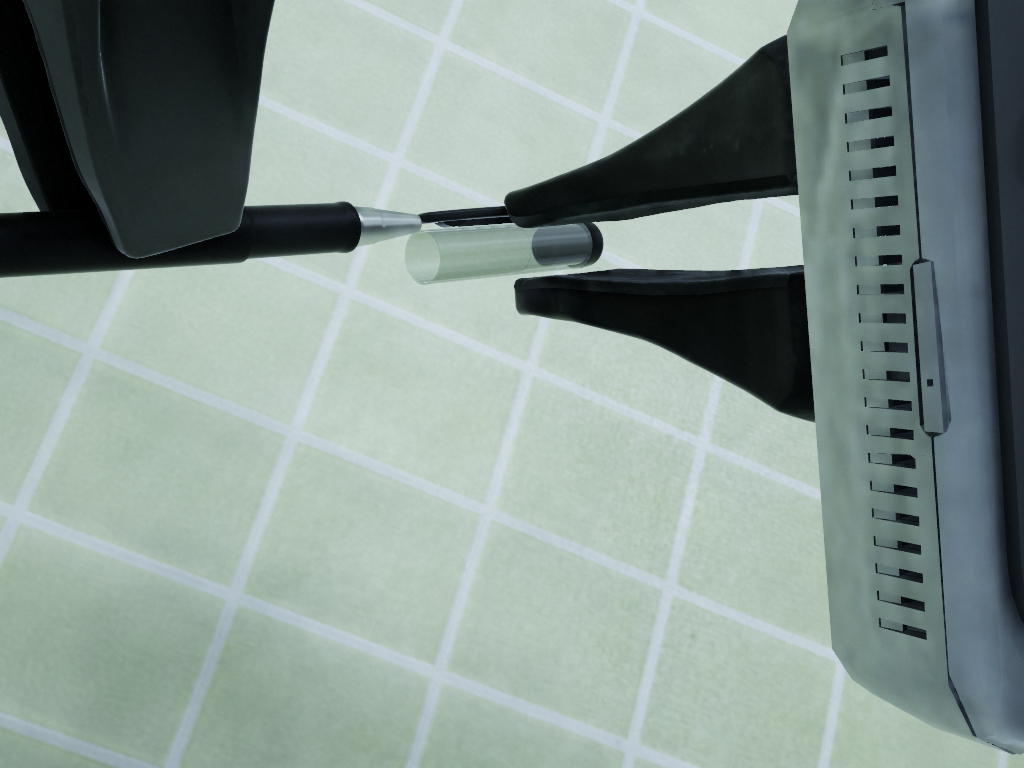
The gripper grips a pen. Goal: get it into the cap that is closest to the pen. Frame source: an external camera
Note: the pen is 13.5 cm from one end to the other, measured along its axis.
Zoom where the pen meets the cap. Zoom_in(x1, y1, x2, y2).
zoom_in(250, 60, 540, 350)
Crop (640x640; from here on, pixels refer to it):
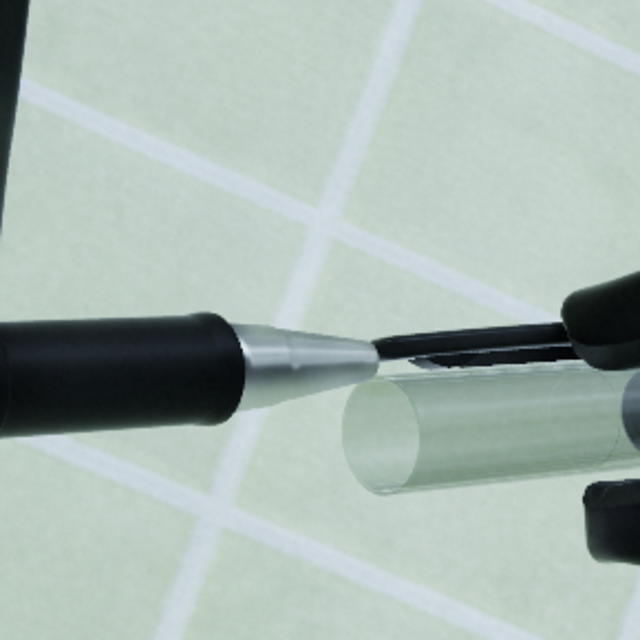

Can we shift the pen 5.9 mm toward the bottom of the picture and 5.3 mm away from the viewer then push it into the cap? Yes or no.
Yes. It's already straight, so go ahead.

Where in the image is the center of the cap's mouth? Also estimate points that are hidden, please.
(380, 435)

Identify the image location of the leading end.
(367, 360)

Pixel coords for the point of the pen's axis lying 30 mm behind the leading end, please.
(50, 376)

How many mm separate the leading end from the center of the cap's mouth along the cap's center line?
5.3 mm

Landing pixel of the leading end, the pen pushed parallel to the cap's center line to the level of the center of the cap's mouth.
(418, 357)
